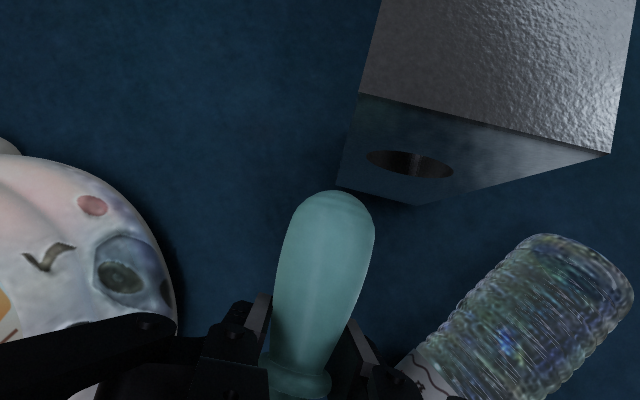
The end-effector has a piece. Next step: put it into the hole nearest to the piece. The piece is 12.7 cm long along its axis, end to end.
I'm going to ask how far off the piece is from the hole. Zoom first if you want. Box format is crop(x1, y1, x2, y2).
crop(200, 30, 570, 400)
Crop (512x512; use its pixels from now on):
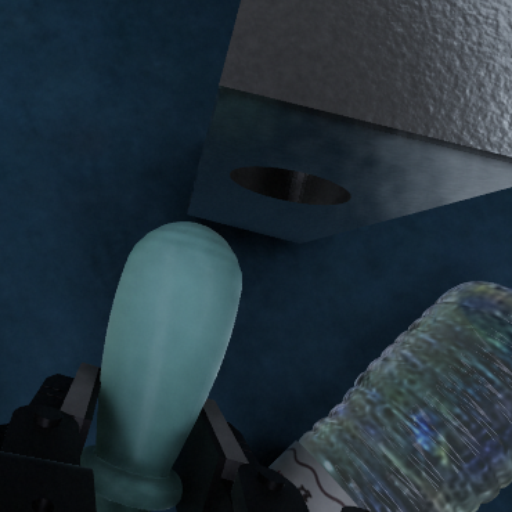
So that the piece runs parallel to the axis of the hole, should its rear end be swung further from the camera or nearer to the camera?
further
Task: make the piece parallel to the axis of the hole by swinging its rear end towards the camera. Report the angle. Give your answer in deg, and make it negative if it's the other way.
-9
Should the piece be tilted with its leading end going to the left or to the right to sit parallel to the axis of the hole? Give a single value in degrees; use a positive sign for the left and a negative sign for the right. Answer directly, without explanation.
0
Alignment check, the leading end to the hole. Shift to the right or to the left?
right
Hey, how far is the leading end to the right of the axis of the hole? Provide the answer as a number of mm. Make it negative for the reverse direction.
-22.0
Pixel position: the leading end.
(197, 225)
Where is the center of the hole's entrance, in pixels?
(288, 187)
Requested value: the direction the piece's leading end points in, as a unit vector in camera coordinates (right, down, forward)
[0.26, -0.93, 0.24]
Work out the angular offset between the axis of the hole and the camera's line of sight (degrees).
75 degrees
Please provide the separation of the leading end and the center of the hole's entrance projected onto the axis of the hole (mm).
16.9 mm
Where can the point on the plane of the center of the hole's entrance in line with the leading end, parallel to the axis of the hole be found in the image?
(211, 168)
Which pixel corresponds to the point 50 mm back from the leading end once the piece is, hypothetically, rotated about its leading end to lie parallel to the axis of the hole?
(151, 402)
